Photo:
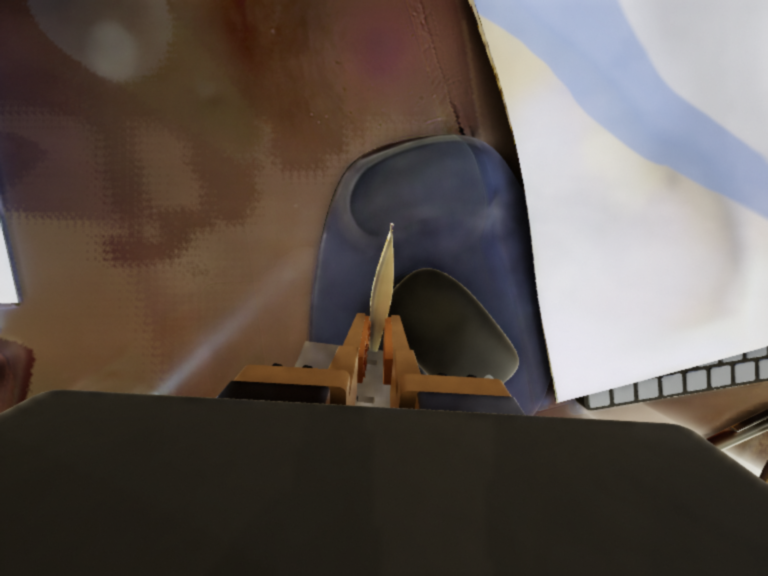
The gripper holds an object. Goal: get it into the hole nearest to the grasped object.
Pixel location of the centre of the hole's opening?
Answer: (370, 362)
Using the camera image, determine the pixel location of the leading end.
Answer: (373, 350)
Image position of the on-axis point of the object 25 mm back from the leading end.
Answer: (379, 312)
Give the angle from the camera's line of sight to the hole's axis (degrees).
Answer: 38
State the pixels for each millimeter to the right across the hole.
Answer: 1.8
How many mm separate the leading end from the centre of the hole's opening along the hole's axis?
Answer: 10 mm
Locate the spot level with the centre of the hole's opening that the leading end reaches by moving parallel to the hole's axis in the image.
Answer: (371, 362)
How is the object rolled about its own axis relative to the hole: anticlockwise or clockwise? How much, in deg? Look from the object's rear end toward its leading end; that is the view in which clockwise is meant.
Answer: 7° anticlockwise
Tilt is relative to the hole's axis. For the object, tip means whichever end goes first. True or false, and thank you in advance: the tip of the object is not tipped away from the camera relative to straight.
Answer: True
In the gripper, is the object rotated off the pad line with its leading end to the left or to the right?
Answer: Left
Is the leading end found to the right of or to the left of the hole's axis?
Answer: Right
